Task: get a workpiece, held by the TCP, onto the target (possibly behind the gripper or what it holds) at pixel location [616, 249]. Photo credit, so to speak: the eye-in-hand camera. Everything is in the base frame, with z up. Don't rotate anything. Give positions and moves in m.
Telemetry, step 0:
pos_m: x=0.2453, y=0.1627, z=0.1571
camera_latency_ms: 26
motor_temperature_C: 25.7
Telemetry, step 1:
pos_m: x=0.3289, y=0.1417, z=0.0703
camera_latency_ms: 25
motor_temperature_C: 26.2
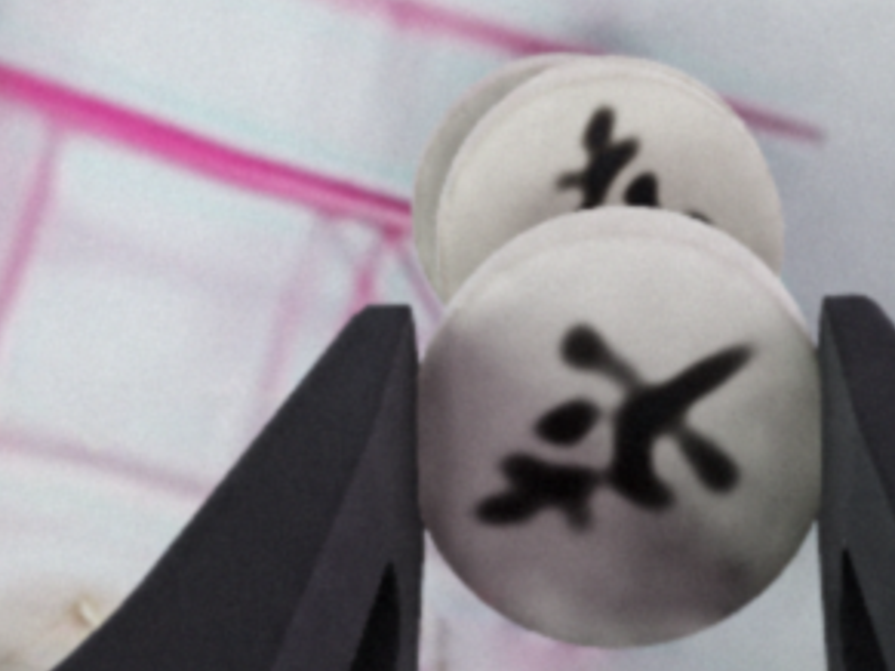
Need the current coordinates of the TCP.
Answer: x=0.3289, y=0.1417, z=0.0703
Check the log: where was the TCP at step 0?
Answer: x=0.2453, y=0.1627, z=0.1571
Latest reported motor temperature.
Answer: 26.2 C
